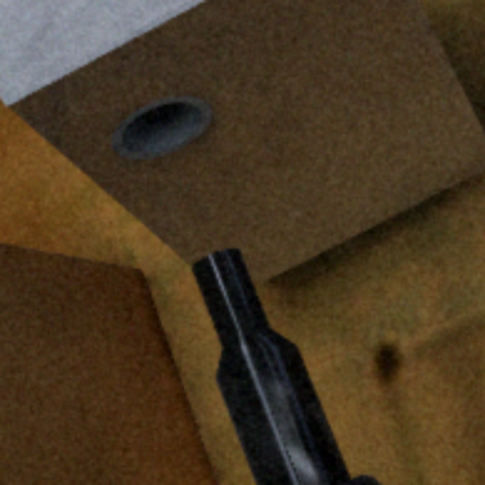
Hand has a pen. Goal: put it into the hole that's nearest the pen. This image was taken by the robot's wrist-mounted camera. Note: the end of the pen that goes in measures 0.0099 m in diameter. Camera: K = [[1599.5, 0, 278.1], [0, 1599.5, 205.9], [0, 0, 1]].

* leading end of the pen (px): (215, 260)
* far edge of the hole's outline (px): (170, 147)
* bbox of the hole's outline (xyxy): [121, 102, 202, 153]
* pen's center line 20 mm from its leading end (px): (279, 420)
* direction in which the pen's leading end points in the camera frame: [-0.36, -0.88, 0.30]
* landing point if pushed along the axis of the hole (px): (150, 98)
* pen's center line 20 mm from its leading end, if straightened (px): (278, 413)

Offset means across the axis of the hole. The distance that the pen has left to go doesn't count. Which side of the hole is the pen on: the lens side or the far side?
the lens side

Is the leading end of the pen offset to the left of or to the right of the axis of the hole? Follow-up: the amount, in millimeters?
0.0 mm

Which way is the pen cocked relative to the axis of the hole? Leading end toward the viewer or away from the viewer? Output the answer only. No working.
toward

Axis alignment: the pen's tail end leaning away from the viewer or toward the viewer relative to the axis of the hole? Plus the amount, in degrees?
away, 9°
